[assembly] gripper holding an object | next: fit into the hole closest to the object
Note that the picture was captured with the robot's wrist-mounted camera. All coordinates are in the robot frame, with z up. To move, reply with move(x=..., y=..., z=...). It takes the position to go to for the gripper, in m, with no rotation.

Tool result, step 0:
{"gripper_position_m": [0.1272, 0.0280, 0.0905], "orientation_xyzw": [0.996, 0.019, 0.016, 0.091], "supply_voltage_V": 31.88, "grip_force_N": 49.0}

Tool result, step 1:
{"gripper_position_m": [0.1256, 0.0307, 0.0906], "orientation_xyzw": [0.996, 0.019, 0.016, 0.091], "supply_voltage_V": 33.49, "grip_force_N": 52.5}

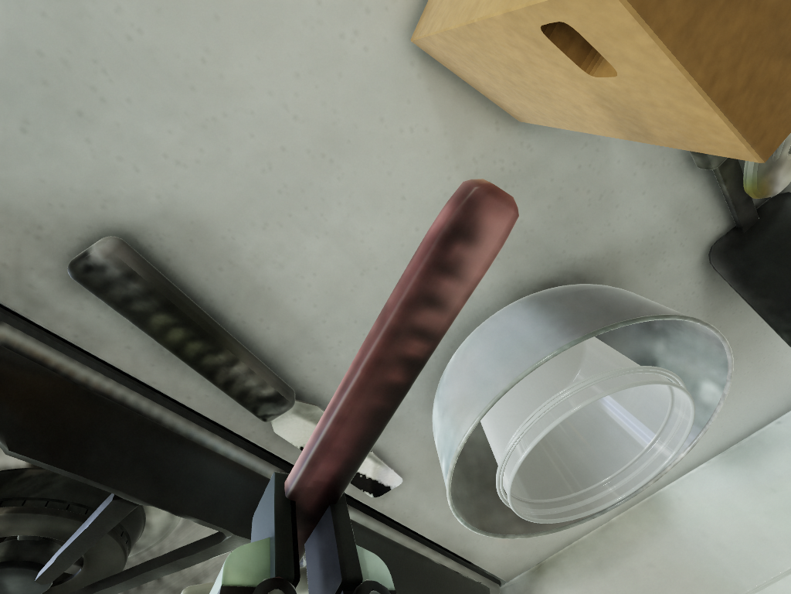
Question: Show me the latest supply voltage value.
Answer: 33.49 V

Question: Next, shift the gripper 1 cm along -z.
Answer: move(x=0.1256, y=0.0307, z=0.0806)
